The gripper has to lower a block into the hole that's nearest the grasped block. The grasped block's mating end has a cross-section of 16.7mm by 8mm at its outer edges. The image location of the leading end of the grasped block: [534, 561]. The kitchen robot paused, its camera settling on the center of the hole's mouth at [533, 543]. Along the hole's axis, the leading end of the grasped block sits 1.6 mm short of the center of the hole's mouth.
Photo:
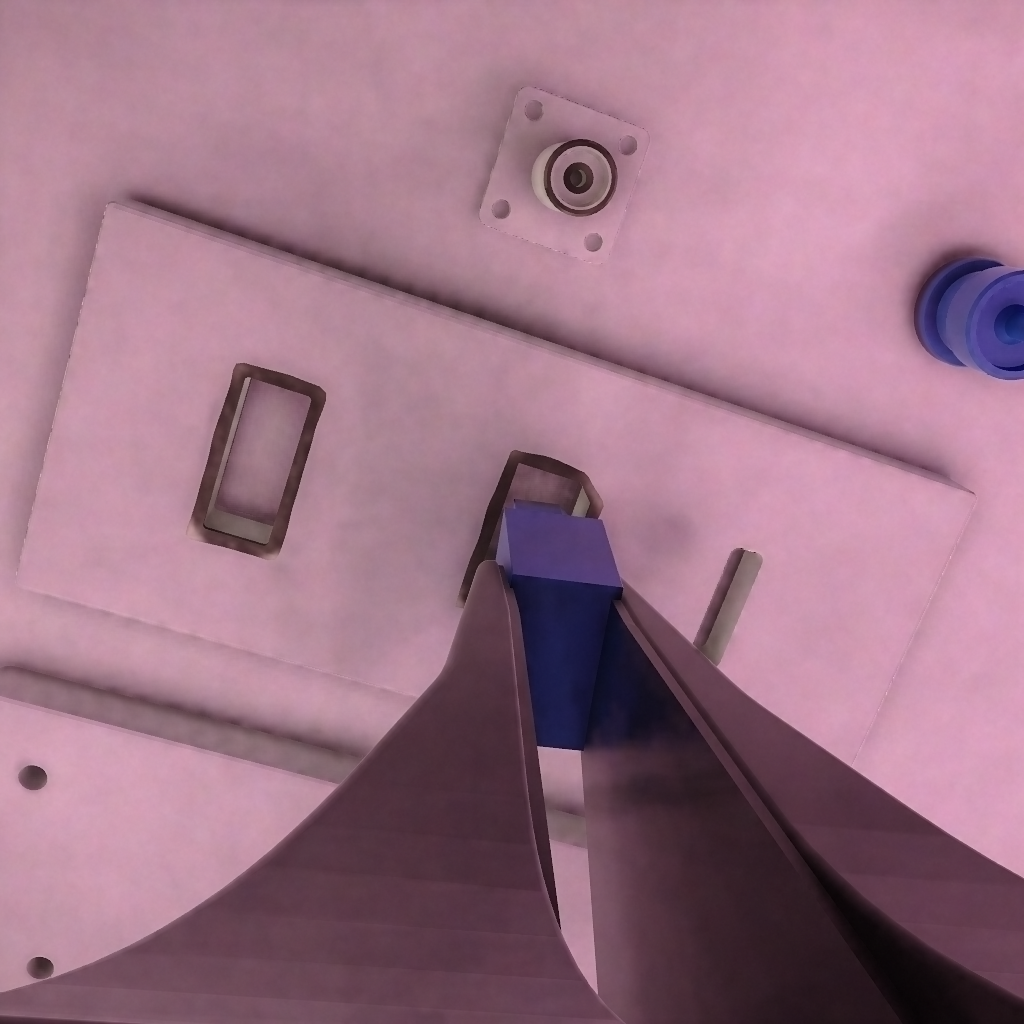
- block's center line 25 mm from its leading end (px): [550, 660]
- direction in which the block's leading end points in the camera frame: [-0.05, -0.40, 0.92]
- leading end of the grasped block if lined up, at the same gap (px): [534, 547]
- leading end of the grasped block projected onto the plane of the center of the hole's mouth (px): [532, 557]

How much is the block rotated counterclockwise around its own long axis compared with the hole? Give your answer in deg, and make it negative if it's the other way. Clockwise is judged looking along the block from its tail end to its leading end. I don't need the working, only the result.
10.6

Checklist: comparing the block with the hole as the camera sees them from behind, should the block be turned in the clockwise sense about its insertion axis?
Yes

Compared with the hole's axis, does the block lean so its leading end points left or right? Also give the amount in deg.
right, 3.3 degrees

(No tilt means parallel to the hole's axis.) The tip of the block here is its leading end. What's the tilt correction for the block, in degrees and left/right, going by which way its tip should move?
3.3° left

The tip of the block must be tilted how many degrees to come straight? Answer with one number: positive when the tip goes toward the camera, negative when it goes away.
-5.8°

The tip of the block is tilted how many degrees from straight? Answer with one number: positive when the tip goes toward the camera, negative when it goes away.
+5.8°

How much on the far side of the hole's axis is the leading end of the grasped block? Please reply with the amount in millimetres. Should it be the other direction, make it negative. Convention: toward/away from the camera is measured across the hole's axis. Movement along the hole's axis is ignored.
2

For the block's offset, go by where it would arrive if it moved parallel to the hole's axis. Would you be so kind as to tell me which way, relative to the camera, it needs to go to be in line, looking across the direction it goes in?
Toward the camera

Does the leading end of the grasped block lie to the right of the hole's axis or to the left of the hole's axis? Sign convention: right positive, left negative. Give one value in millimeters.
-1

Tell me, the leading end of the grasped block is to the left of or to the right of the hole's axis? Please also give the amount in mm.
left, 1 mm
